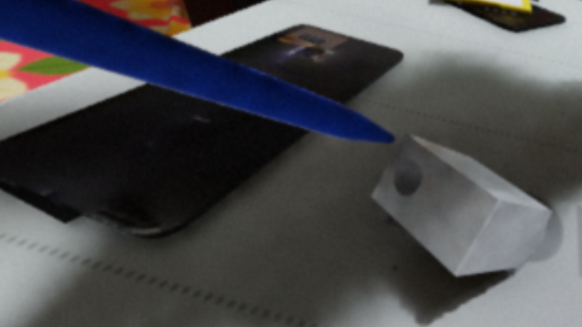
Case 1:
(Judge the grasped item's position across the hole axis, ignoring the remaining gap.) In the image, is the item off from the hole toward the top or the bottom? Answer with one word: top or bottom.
top

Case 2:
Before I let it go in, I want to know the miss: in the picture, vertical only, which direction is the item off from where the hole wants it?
Up

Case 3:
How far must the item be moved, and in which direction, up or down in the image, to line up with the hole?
7 mm down

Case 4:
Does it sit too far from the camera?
Yes.

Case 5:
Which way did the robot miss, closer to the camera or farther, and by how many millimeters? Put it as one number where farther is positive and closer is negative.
+2 mm
